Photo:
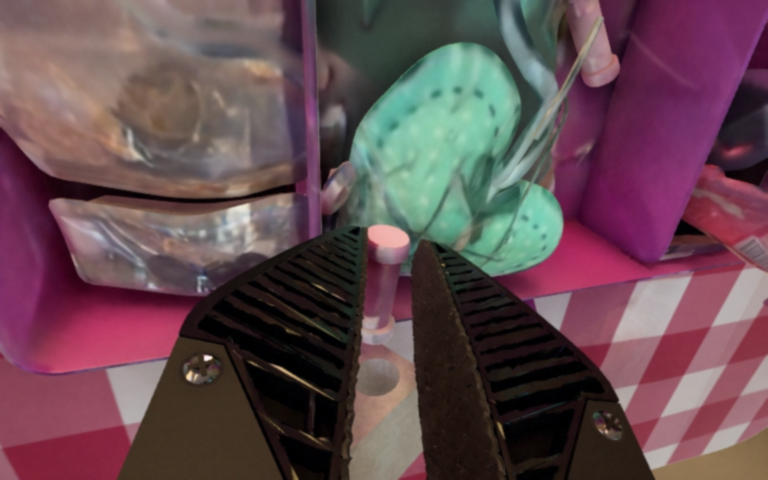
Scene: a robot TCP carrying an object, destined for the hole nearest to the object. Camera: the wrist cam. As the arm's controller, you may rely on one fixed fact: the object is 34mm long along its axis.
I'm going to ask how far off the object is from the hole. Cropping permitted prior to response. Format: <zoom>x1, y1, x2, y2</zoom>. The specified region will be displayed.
<zoom>210, 170, 490, 450</zoom>
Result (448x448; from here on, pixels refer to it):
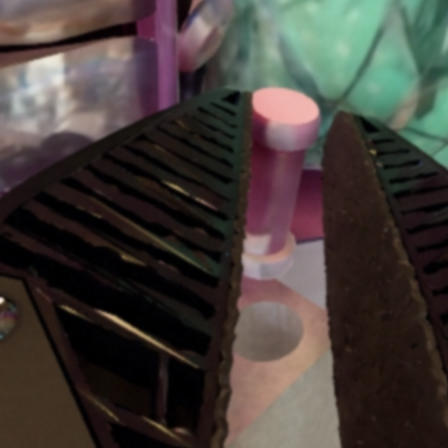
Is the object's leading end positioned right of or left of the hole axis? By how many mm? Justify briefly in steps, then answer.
Leading end at (259,258), hole at (264,330)
Gap along the axis ≈ 16.1 mm
Pushed straight in, it lands at (263,319)
Its miss has a component of 0.1 px left
Scale that way ≈ 5.05 px/mm
Offset = 0.1 / 5.05 = 0.0 mm
Answer: 0.0 mm
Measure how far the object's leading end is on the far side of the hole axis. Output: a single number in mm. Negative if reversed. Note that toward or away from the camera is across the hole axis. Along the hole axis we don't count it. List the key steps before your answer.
Leading end at (259,258), hole at (264,330)
Gap along the axis ≈ 16.1 mm
Pushed straight in, it lands at (263,319)
Its miss has a component of 11.0 px away from the camera
Scale that way ≈ 3.89 px/mm
Offset = 11.0 / 3.89 = 2.8 mm
Answer: 2.8
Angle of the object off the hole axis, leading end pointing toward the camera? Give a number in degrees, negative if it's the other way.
-2
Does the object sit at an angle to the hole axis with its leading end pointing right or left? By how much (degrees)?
Left, 12°
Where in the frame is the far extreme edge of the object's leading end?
(258,235)
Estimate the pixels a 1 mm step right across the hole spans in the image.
5.1
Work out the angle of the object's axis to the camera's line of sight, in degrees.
48°
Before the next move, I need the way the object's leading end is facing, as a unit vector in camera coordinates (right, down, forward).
[-0.18, 0.85, 0.50]
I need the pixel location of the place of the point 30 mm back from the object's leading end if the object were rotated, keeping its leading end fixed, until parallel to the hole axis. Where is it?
(250,120)
